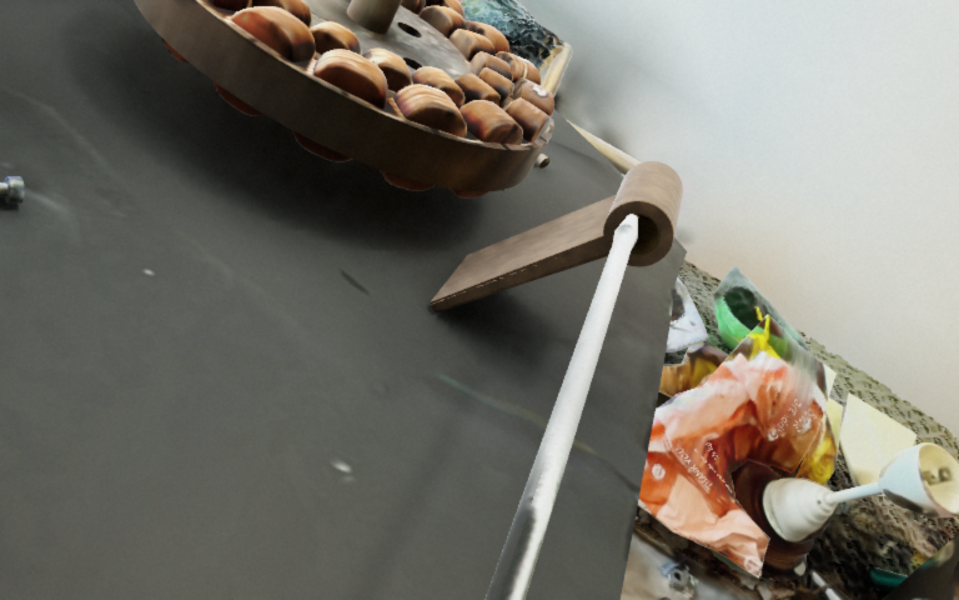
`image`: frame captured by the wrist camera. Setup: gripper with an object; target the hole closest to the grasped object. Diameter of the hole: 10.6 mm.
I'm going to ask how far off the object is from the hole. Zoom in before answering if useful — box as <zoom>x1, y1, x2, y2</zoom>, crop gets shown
<zoom>570, 160, 710, 300</zoom>
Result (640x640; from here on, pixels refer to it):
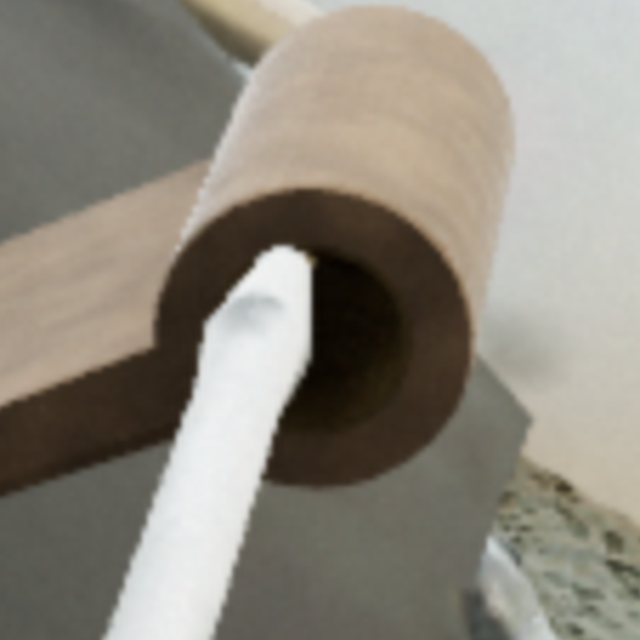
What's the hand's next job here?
Shift the object 3 mm right and 6 mm away from the camera. Then push it straight in.
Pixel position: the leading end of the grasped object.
(283, 273)
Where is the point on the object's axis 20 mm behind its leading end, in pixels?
(241, 404)
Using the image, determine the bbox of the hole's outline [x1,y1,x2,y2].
[218, 251, 405, 428]
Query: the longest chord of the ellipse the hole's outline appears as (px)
188 px
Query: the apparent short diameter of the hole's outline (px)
176 px
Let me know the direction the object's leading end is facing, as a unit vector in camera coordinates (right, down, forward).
[0.26, -0.41, 0.88]
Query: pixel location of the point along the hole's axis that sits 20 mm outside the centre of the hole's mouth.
(272, 463)
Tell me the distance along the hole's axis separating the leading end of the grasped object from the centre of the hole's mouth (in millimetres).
8 mm
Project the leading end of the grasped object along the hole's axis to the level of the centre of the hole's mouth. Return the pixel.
(298, 228)
